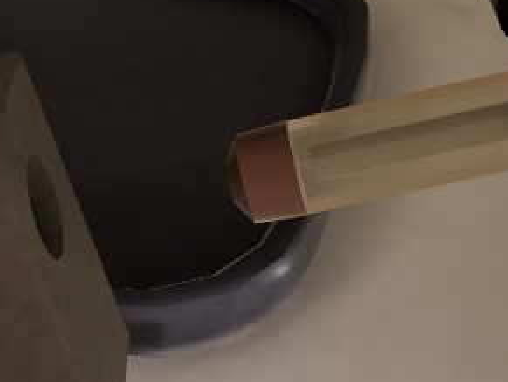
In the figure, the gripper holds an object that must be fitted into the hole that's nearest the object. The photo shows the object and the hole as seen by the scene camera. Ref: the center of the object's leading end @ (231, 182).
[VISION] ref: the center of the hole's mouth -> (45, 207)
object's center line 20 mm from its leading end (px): (380, 148)
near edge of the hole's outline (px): (31, 210)
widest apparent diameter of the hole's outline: 107 px
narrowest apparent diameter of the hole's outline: 27 px
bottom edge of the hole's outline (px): (58, 260)
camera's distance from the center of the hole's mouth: 19.9 cm
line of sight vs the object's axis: 84°
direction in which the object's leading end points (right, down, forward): [-0.96, 0.22, 0.17]
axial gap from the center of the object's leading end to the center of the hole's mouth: 25.0 mm
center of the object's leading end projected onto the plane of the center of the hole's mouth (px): (53, 226)

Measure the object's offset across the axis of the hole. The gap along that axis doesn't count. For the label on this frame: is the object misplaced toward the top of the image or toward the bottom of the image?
Bottom

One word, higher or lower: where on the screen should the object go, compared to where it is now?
higher

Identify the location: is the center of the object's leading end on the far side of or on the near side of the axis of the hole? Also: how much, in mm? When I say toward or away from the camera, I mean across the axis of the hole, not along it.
1.5 mm to the far side

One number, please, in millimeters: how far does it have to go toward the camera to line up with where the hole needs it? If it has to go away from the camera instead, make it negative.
+1.5 mm

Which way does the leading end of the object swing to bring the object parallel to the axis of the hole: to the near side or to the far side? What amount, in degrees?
2° to the far side

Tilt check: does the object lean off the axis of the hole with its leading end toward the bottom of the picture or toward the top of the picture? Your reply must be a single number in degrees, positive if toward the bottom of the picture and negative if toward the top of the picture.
-1
